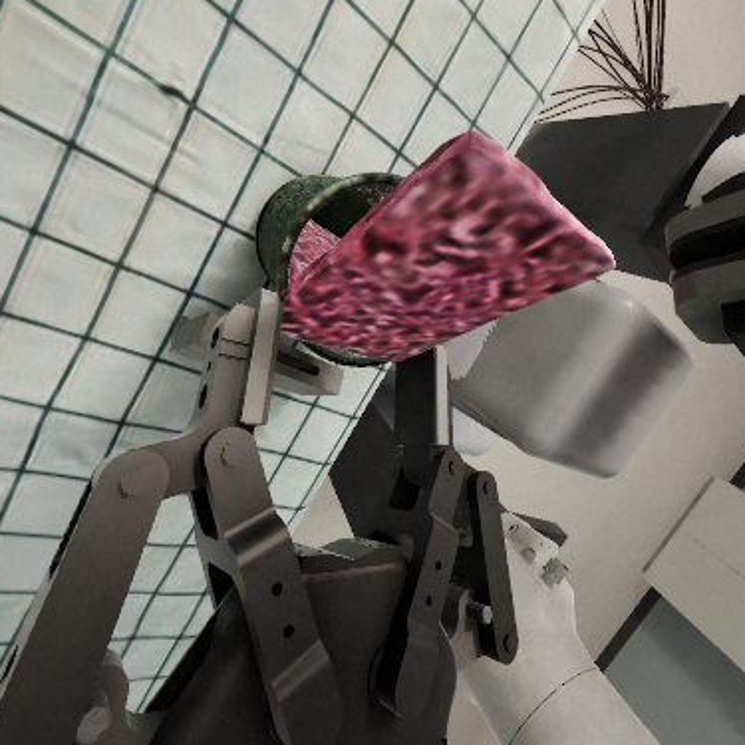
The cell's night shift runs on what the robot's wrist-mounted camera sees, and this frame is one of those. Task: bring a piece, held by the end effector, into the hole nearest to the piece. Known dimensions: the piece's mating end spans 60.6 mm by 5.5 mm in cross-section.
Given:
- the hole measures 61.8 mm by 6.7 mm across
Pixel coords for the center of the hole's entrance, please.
(276,355)
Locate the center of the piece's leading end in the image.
(332,343)
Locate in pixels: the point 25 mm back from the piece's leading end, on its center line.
(372,319)
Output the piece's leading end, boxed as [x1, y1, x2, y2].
[258, 319, 392, 362]
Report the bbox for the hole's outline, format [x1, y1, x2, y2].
[223, 329, 320, 377]
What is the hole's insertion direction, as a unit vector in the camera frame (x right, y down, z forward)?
[-0.71, 0.12, 0.70]
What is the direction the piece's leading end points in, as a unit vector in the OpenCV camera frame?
[-0.63, 0.34, 0.70]
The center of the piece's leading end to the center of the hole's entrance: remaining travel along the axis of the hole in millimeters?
86.4 mm
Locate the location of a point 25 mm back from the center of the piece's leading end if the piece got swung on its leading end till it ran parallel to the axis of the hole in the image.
(378,336)
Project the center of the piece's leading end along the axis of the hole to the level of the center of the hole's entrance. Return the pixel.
(233,359)
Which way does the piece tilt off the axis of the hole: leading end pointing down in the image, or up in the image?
down
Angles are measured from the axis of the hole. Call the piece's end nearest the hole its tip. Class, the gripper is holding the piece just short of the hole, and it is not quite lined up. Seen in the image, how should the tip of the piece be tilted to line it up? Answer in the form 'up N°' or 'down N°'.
up 13°
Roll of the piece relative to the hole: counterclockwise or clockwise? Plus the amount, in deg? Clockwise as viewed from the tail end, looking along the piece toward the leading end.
7° counterclockwise
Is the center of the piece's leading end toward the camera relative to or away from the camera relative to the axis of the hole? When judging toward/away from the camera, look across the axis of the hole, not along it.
toward
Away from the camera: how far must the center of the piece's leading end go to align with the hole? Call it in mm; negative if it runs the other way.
+25.3
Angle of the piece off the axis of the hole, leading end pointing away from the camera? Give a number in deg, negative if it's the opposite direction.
+2
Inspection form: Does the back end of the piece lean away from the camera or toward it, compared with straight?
The back end leans 2° toward the camera.
